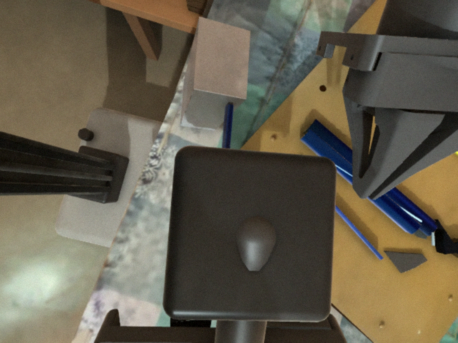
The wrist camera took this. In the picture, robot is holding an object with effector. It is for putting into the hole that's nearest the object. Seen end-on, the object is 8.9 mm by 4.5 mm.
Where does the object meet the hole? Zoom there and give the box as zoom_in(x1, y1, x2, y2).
zoom_in(190, 60, 290, 160)
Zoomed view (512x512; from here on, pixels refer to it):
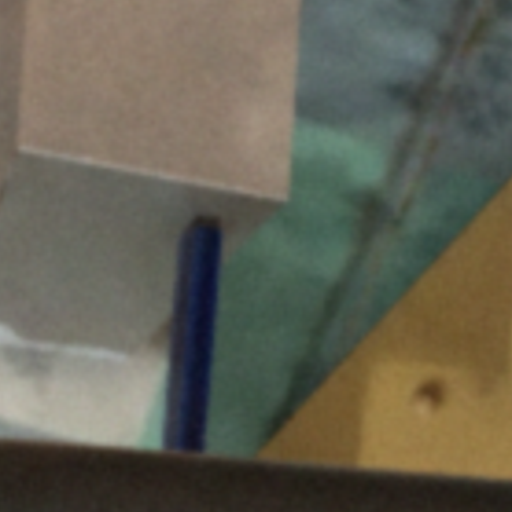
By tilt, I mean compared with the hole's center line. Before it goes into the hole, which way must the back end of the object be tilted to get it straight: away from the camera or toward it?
The back end must be tilted 8.2° toward the camera.
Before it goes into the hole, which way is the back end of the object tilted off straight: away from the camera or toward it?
The back end is tilted 8.2° away from the camera.
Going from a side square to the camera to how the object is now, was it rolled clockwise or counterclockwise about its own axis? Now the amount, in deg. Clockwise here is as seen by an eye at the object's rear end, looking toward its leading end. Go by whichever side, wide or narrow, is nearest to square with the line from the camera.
Can't tell exactly from this view: probably between 37.0° clockwise and 6.0° clockwise. A closer look or another angle would help.
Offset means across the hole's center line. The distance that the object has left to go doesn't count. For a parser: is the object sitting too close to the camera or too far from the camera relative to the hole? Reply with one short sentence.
It is too close to the camera.
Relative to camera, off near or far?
Near
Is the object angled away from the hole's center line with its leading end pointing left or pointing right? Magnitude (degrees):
0.9° right
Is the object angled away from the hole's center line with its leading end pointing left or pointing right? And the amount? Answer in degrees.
0.9° right
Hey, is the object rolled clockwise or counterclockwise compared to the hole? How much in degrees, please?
Hard to tell from this view: somewhere between 16.0° clockwise and 15.0° counterclockwise. I'd look again from closer, or from another side.
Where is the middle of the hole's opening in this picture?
(208, 230)
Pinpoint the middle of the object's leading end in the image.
(200, 232)
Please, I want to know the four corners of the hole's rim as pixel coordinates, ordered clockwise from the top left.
(198, 213), (241, 221), (218, 246), (177, 238)
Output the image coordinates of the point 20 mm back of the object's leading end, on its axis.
(190, 359)
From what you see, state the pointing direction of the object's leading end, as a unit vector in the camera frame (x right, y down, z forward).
[0.08, -1.00, -0.05]
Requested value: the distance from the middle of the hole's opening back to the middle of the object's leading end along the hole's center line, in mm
1.9
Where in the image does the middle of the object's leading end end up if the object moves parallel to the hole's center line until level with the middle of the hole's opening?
(201, 220)
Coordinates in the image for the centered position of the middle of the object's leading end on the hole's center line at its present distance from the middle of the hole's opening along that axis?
(208, 242)
